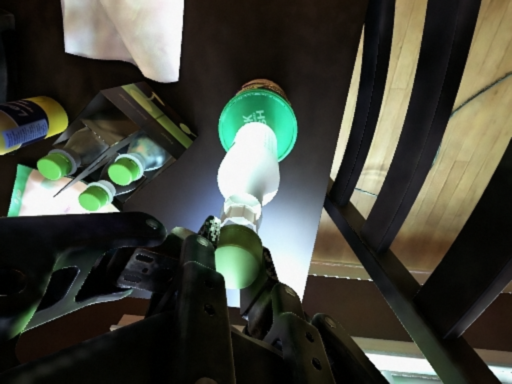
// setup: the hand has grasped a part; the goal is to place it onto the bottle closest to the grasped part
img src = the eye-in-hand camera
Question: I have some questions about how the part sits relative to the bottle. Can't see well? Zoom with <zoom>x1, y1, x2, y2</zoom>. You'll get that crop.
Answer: <zoom>190, 200, 290, 300</zoom>
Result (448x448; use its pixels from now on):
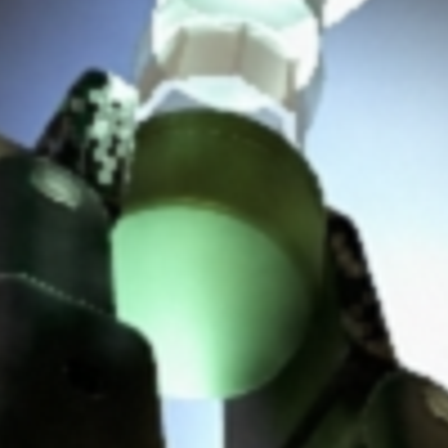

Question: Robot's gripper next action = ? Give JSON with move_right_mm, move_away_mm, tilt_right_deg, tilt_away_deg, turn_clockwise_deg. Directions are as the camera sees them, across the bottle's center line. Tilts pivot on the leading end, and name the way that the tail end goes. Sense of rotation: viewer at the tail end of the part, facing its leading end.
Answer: {"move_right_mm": -0.5, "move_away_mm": -0.1, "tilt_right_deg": 0, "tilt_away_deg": 4, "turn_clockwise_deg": 0}

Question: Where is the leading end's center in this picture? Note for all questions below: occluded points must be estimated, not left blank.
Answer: (206, 210)

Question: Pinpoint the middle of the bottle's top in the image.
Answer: (214, 147)

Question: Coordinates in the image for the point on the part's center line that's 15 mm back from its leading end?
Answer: (188, 299)

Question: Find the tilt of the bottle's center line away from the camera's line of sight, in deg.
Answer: 39°

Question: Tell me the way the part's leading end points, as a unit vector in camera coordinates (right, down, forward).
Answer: [0.05, -0.42, 0.91]

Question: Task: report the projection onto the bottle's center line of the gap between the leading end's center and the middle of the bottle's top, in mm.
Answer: 11.2 mm

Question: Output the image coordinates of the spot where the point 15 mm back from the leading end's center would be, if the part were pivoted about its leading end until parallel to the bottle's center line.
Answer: (187, 307)

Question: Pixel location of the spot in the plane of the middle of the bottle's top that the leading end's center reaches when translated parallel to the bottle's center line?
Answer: (218, 149)

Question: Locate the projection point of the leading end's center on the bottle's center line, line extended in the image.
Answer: (201, 208)
